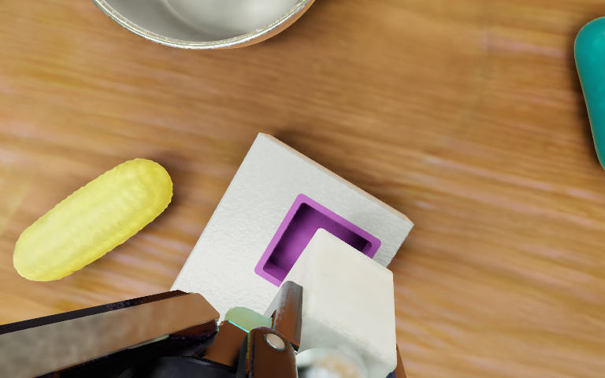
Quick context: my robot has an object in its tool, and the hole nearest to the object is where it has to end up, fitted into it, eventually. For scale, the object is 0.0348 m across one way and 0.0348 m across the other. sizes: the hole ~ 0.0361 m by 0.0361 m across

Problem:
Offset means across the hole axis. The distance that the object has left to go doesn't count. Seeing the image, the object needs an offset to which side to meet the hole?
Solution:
The left
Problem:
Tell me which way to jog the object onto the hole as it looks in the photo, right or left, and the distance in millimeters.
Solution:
Left, 9 millimeters
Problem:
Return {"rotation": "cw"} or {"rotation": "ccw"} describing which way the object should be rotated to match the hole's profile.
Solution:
{"rotation": "ccw"}
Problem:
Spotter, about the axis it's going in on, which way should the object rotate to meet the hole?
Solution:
Counterclockwise
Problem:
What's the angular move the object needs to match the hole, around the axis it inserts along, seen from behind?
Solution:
2 degrees counterclockwise
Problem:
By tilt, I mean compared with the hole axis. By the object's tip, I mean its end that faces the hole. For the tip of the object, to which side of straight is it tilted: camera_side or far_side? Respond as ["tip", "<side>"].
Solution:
["tip", "camera_side"]
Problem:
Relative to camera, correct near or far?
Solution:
Near
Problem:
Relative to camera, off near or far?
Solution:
Far
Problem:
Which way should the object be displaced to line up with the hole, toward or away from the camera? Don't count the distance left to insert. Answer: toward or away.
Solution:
toward
